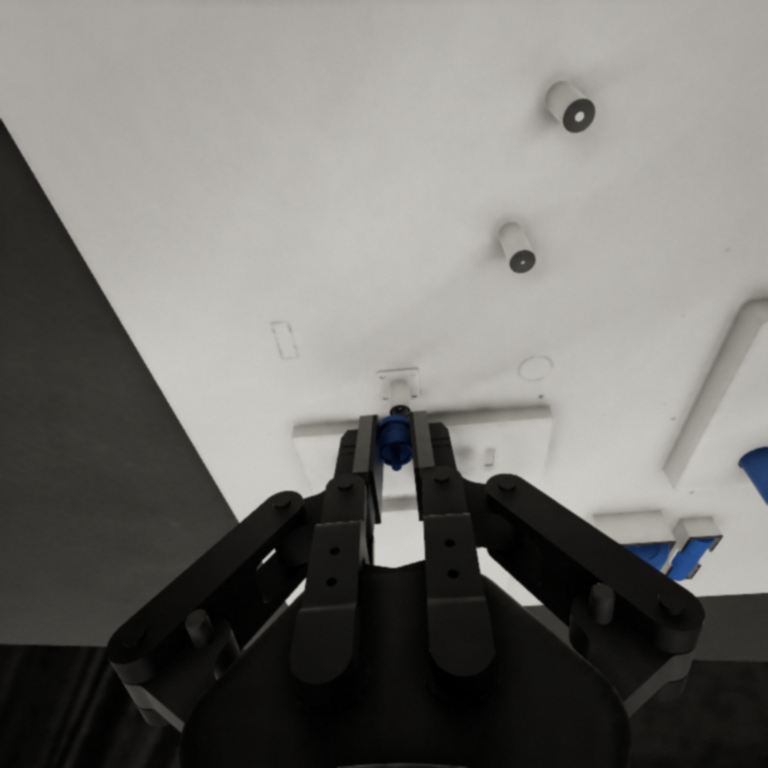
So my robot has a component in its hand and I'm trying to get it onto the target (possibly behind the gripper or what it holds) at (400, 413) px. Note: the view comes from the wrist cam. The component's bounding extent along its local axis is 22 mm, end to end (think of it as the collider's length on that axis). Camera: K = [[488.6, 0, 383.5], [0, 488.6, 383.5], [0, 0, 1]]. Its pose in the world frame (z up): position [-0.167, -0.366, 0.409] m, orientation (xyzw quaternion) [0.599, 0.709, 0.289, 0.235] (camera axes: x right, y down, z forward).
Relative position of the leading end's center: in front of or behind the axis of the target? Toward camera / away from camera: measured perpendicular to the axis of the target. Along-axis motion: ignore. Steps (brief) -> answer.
Leading end at (395, 428), target at (400, 413)
Gap along the axis ≈ 5.2 mm
Pushed straight on, it lands at (395, 418)
Its miss has a component of 5.0 px away from the viewer
Scale that way ≈ 1.69 px/mm
Offset = 5.0 / 1.69 = 3.0 mm
=> Behind
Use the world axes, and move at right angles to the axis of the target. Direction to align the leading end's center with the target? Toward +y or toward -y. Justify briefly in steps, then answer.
Move to the right ≈ 2.2 mm, along [-0.22, 0.98, 0.00]
Move away from the viewer ≈ -3.0 mm, along [0.98, 0.22, 0.00]
y: 2.2 × 0.98 + -3.0 × 0.22 = 1.5 mm
=> +y
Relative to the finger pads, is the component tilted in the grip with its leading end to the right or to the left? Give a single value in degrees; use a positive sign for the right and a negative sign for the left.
0
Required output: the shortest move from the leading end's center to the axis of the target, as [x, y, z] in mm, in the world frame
[-3.4, 1.5, 0.0]
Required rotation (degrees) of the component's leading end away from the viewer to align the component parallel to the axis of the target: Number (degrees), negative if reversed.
-9
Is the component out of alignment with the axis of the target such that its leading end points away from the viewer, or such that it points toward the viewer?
Away
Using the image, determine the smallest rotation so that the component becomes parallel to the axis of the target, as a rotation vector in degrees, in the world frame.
[-2, 9, 0]
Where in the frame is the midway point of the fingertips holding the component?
(395, 443)
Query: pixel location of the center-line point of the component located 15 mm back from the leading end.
(396, 454)
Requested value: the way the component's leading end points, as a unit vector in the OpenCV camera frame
[-0.01, -0.57, 0.82]
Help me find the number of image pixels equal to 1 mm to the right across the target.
2.5
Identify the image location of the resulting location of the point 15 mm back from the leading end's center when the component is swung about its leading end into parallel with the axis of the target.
(396, 458)
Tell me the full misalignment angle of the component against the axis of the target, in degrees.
9
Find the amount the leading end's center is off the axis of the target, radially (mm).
3.7
